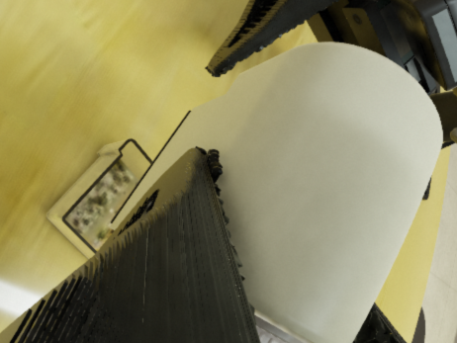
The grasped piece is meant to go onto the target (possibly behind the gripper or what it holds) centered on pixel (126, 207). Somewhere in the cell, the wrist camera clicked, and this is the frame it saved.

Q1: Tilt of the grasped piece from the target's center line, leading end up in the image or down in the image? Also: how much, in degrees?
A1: 1 degree up
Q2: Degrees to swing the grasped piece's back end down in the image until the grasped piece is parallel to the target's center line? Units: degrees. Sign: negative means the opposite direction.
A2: -1
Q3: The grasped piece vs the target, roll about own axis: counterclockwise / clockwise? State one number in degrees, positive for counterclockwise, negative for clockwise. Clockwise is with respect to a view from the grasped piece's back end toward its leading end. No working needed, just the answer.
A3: 9
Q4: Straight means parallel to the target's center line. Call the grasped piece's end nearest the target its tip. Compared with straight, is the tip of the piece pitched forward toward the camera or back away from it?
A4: The tip is pitched back away from the camera.
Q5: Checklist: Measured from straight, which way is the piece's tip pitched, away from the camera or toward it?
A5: The tip is pitched 13° away from the camera.
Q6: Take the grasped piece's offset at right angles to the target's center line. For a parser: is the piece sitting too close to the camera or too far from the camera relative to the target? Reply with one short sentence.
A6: It is too close to the camera.
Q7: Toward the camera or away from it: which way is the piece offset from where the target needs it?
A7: Toward
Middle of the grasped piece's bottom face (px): (205, 206)
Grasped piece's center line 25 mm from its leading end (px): (240, 210)
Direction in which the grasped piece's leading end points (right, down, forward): [-0.42, 0.12, 0.90]
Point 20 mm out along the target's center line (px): (145, 209)
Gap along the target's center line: 7.59 cm
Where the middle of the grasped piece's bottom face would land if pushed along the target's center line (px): (111, 200)
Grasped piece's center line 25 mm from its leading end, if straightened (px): (256, 209)
